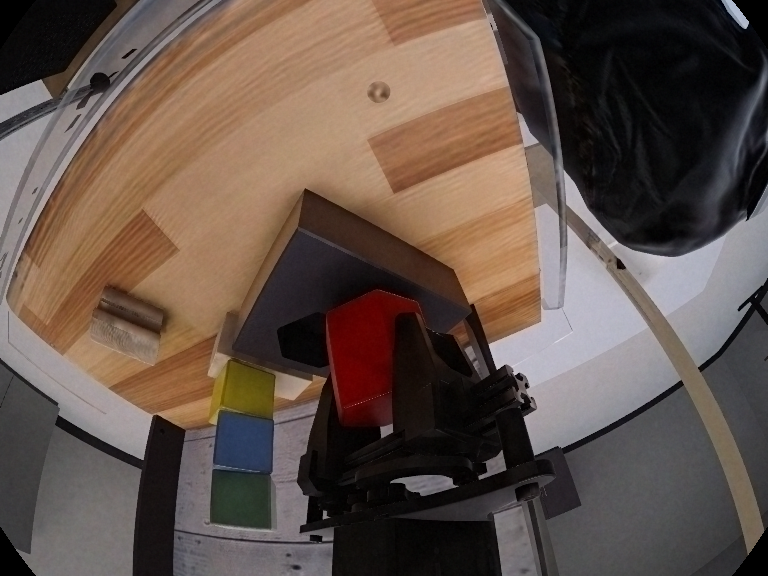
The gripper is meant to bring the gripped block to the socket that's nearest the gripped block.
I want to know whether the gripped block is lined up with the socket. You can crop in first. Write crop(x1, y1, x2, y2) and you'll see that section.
crop(130, 130, 490, 490)
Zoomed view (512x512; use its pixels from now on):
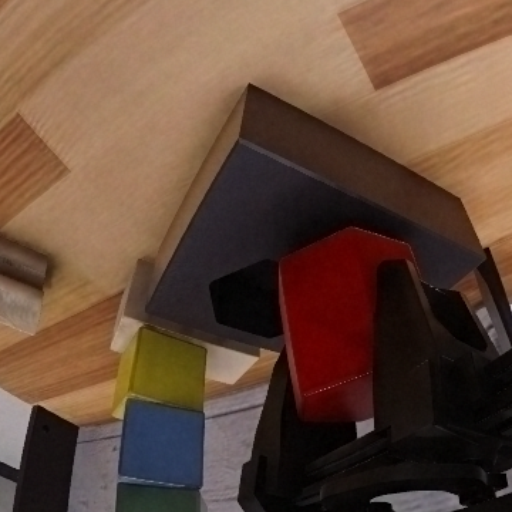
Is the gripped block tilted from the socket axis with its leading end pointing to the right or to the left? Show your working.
Leading end at (342, 273)
30 mm back along its center line: (367, 364)
If it were straight, that would be at (354, 361)
The difference has a component of 13.8 px to the right
At about 3.86 px/mm, that's 13.8 / 3.86 = 3.6 mm
Its rear end leans asin(3.6 / 30) = 7° that way, so its leading end points to the left
=> Left
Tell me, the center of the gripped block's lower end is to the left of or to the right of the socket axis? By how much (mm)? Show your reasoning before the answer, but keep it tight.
Leading end at (342, 273), socket at (268, 303)
Gap along the axis ≈ 6.9 mm
Pushed straight in, it lands at (339, 256)
Its miss has a component of 73.5 px to the right
Scale that way ≈ 3.09 px/mm
Offset = 73.5 / 3.09 = 23.8 mm
=> 23.8 mm right
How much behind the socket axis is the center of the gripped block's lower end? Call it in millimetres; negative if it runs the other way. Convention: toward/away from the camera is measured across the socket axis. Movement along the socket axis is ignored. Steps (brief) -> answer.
Leading end at (342, 273), socket at (268, 303)
Gap along the axis ≈ 6.9 mm
Pushed straight in, it lands at (339, 256)
Its miss has a component of 43.5 px toward the viewer
Scale that way ≈ 1.99 px/mm
Offset = 43.5 / 1.99 = 21.9 mm
=> -21.9
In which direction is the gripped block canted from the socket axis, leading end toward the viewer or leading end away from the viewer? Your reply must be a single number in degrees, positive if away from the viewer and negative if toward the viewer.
-6
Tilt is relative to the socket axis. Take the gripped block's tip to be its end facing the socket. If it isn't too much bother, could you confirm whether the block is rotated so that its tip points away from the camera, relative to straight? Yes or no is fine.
No
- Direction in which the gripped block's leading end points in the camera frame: [-0.24, -0.74, 0.63]
